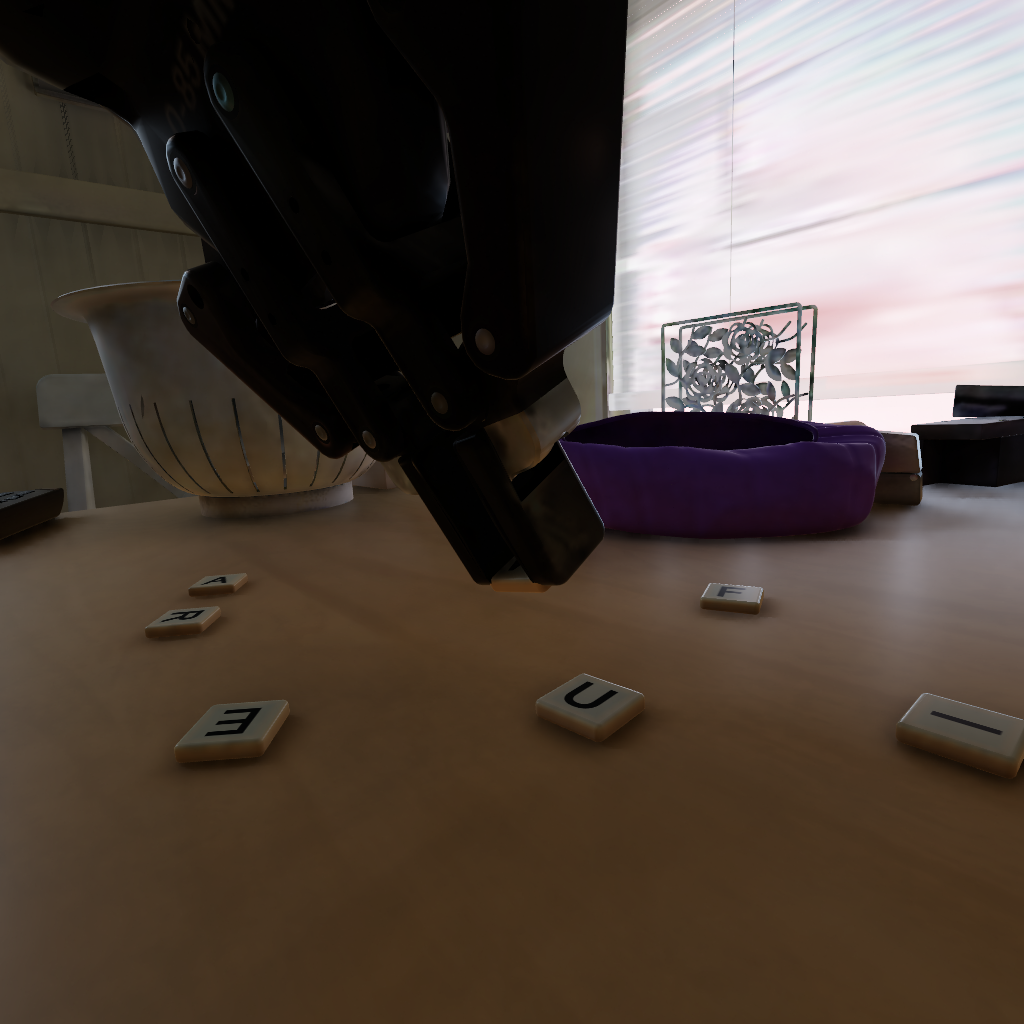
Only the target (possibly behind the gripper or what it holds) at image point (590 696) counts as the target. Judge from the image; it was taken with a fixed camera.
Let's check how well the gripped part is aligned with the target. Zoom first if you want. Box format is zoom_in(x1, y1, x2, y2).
zoom_in(430, 480, 740, 790)
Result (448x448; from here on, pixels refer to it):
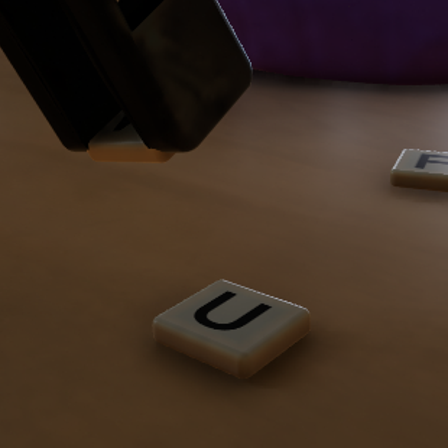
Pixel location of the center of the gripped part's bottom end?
x=162, y=130
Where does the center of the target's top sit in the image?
x=231, y=313
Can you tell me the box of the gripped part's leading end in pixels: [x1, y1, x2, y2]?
[90, 95, 235, 166]
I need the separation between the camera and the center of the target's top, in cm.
14.1 cm
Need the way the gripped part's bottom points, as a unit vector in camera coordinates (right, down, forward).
[0.46, 0.85, 0.27]
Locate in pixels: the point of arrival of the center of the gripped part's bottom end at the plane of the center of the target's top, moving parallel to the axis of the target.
x=169, y=291
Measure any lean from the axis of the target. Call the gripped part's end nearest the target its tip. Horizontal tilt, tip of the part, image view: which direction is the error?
Right
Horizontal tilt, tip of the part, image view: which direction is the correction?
Left
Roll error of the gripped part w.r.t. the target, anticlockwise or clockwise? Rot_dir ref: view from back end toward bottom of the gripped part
clockwise
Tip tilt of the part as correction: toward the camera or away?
As correction, the tip should be tilted 9.4° toward the camera.
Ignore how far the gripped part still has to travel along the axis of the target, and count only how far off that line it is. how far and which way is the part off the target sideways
10 mm left
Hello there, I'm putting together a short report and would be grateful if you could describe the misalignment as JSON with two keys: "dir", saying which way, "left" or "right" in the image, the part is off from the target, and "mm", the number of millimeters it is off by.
{"dir": "left", "mm": 10}
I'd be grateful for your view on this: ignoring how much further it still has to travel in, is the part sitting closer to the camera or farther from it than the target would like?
farther
